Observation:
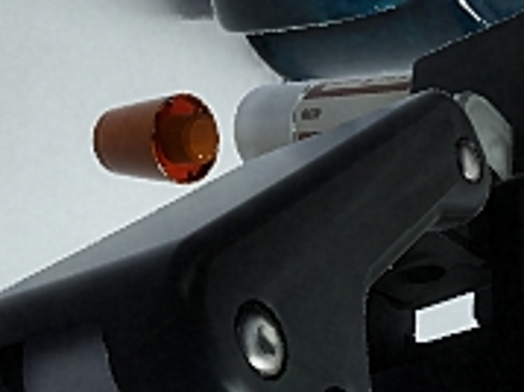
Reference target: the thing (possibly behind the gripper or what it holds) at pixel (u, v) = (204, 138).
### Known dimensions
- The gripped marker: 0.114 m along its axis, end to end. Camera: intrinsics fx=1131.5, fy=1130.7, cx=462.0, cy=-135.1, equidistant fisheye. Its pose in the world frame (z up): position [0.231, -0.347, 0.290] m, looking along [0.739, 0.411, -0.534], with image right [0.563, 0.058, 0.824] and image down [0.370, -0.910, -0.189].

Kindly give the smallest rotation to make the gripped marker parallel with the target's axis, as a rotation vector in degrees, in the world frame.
[-1, 5, 0]
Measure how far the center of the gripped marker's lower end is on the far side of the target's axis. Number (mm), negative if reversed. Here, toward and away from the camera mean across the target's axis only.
0
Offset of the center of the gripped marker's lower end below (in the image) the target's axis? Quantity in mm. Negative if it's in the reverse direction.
-1
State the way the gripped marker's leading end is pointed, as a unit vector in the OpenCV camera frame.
[-0.77, 0.20, 0.61]
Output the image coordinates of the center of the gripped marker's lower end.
[269, 131]
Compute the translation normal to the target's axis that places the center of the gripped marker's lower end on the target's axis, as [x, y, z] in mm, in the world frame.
[0.5, -0.6, 0.0]
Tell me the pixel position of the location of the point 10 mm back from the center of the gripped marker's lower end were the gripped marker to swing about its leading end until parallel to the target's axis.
[308, 129]
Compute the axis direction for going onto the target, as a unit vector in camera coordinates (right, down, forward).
[-0.82, 0.19, 0.53]
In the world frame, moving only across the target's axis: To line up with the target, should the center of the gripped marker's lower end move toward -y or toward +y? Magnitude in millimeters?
-y, 1 mm
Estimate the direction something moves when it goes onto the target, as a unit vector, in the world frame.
[0.00, 0.00, -1.00]
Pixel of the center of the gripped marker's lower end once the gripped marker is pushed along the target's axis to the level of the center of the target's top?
[202, 134]
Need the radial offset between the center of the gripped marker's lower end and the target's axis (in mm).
1 mm
